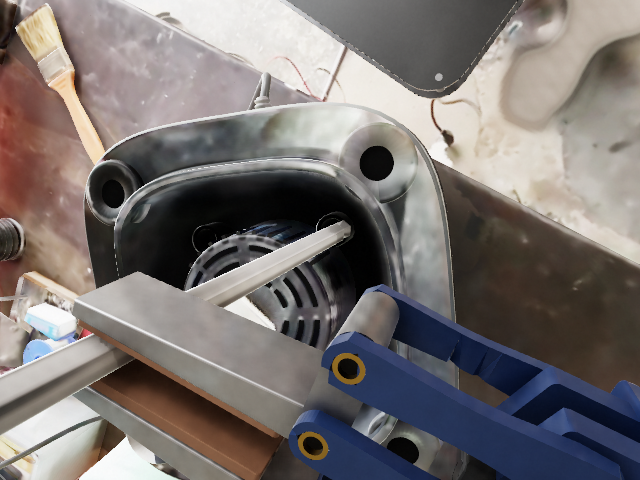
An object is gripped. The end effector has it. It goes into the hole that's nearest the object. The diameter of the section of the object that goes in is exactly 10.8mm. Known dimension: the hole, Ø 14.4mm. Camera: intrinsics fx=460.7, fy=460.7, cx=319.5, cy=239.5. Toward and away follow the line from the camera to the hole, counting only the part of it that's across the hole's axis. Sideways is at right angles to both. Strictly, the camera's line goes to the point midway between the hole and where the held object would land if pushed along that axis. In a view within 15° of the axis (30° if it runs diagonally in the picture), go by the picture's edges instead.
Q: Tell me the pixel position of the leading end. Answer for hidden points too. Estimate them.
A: [344, 228]

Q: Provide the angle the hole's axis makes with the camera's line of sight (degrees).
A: 16°

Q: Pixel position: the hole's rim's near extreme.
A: [343, 225]

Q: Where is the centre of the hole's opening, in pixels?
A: [332, 230]

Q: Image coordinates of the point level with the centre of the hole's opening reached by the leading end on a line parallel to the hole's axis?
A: [345, 228]

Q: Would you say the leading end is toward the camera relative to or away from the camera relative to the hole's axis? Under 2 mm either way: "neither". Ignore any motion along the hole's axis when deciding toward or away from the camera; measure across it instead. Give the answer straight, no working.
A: toward

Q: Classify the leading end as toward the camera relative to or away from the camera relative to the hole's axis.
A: toward

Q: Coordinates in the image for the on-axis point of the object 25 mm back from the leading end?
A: [329, 236]

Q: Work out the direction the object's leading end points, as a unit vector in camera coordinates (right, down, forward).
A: [0.38, -0.19, 0.91]

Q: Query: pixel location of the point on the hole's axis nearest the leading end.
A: [331, 231]

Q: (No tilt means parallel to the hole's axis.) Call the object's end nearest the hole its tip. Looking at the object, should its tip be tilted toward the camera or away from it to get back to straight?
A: away

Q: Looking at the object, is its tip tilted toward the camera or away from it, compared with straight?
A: toward

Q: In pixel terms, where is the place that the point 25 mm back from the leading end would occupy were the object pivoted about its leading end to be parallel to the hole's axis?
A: [334, 234]

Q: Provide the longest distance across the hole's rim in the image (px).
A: 26 px

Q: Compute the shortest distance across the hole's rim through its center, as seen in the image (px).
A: 24 px

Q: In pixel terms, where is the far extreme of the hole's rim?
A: [321, 236]
